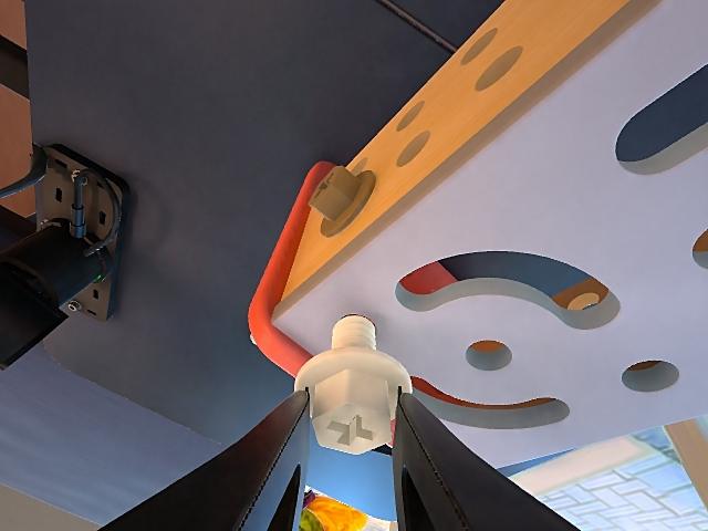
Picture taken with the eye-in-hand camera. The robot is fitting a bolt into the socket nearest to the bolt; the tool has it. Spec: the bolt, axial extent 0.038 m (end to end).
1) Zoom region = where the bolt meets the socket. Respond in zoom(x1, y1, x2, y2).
zoom(220, 250, 470, 500)
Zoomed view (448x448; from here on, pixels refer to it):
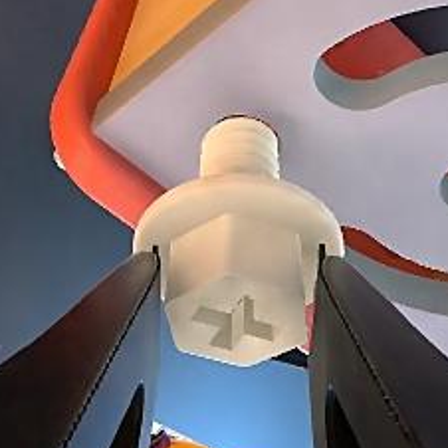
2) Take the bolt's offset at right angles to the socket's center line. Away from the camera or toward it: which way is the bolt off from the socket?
toward
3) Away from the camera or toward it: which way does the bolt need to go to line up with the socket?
away
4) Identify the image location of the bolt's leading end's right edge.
(274, 143)
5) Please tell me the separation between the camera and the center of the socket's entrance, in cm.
13.4 cm
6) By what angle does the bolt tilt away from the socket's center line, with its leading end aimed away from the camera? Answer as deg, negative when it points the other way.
+5
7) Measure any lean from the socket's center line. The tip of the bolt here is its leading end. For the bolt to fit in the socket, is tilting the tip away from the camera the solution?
No
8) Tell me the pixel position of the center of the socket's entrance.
(245, 143)
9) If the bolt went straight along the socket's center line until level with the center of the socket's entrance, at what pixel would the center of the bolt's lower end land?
(247, 118)
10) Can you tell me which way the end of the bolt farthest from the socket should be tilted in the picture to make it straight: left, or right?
Left
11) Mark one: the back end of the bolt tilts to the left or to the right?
right
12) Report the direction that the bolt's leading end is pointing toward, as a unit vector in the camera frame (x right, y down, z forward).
[0.01, -0.54, 0.84]
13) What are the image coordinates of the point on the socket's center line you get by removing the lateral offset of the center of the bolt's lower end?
(239, 163)
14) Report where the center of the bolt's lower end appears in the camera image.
(241, 138)
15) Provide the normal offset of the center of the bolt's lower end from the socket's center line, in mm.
7 mm
